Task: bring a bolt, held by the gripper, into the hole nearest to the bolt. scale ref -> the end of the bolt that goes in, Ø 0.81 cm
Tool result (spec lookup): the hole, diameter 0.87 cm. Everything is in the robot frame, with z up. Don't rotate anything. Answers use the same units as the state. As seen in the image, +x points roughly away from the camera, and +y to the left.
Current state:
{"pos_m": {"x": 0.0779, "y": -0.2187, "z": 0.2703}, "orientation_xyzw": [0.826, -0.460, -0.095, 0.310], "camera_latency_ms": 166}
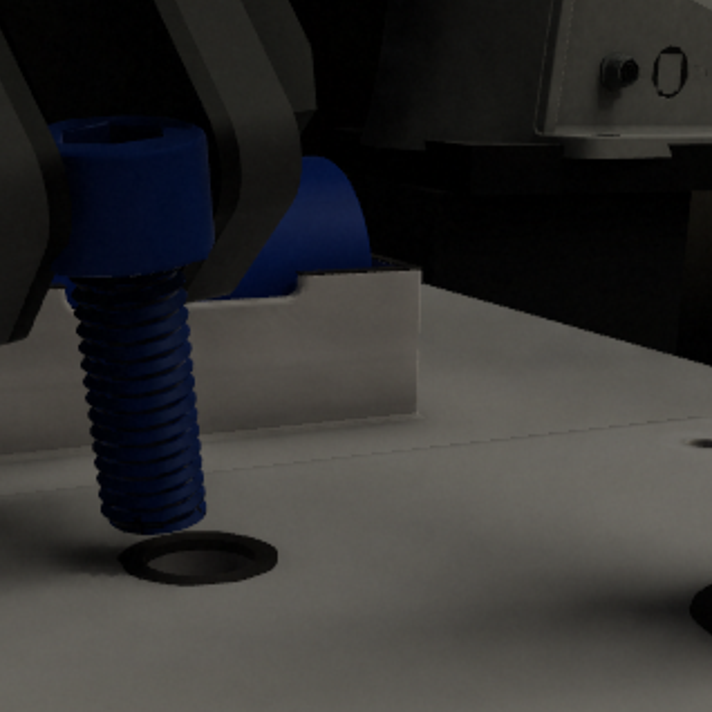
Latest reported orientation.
[0.826, -0.460, -0.095, 0.310]
